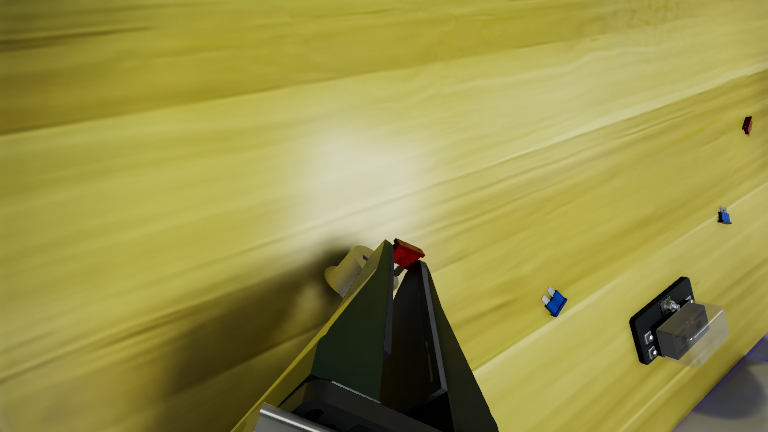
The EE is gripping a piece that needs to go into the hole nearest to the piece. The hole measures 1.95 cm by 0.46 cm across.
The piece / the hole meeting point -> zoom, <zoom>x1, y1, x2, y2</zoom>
<zoom>330, 230, 440, 340</zoom>
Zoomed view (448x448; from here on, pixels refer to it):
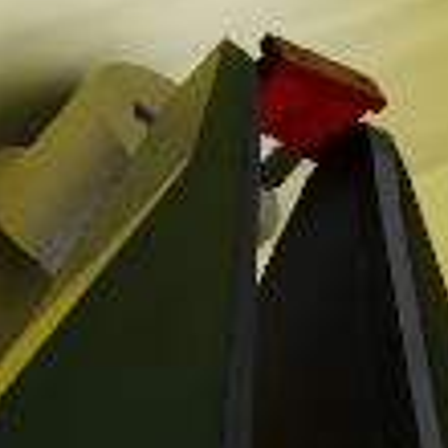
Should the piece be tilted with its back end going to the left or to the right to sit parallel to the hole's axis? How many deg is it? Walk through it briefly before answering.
Leading end at [234, 177]
10 mm back along its center line: [282, 122]
If it were straight, that would be at [285, 122]
The difference has a component of 2.1 px to the left
At about 8.09 px/mm, that's 2.1 / 8.09 = 0.3 mm
Its back end leans asin(0.3 / 10) = 2° that way, so its leading end points to the right
Final answer: Right, 2°
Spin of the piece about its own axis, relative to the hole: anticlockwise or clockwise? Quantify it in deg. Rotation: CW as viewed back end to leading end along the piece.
Anticlockwise, 21°
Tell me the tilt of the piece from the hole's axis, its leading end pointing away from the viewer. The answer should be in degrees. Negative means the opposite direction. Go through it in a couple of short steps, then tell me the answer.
Leading end at [234, 177]
10 mm back along its center line: [282, 122]
If it were straight, that would be at [285, 122]
The difference has a component of 1.2 px toward the viewer
At about 2.59 px/mm, that's 1.2 / 2.59 = 0.5 mm
Its back end leans asin(0.5 / 10) = 3° that way, so its leading end points away from the viewer
Final answer: +3
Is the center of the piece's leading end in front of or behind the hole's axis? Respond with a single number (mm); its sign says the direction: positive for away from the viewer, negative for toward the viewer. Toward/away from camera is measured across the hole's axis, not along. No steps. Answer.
-12.8
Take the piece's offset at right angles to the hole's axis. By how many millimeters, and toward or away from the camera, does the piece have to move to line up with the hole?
12.8 mm away from the camera.
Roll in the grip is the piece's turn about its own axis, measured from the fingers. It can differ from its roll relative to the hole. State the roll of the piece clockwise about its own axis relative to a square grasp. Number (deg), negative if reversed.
-21
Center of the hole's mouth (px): [190, 145]
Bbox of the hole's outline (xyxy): [134, 100, 245, 189]
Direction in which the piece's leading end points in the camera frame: [-0.60, 0.75, 0.29]
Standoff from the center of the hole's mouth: 6.2 mm
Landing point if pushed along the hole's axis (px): [203, 210]
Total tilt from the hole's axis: 3°
